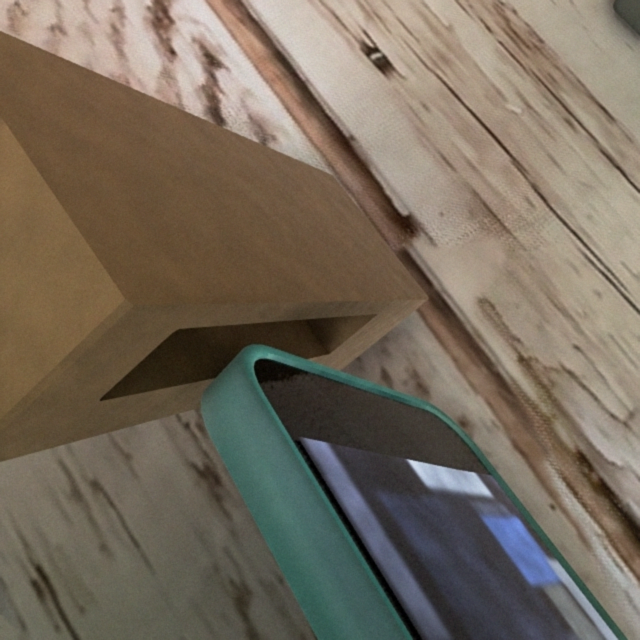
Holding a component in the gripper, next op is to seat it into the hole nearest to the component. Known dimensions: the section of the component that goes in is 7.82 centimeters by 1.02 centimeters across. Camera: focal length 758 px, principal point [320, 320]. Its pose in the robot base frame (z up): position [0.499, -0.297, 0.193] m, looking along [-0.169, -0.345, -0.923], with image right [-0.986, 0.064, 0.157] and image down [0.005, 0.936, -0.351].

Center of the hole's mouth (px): [276, 346]
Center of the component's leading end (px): [338, 392]
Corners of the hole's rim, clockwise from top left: [95, 403], [176, 329], [378, 313], [328, 354]
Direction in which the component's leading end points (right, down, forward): [-0.48, -0.68, 0.56]
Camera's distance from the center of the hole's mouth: 13.0 cm
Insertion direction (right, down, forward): [-0.58, -0.79, 0.20]
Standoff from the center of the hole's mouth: 11.0 mm
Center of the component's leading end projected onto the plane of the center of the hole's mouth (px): [304, 346]

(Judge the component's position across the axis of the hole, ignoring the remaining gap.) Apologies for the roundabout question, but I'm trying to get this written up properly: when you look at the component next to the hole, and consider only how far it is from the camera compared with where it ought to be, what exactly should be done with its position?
Move it closer to the camera

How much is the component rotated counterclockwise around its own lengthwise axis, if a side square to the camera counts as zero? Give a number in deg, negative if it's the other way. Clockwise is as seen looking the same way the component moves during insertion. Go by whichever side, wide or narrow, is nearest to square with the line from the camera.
21

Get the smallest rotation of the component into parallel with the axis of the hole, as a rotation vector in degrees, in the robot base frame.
[-17, -11, 8]

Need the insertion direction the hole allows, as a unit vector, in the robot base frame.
[0.54, -0.84, 0.00]

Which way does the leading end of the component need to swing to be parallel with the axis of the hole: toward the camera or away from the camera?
Toward

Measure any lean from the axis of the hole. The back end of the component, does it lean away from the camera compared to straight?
No

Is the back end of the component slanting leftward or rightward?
It slants leftward.

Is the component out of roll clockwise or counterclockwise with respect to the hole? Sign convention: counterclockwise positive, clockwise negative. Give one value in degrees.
1
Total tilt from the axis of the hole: 22 degrees
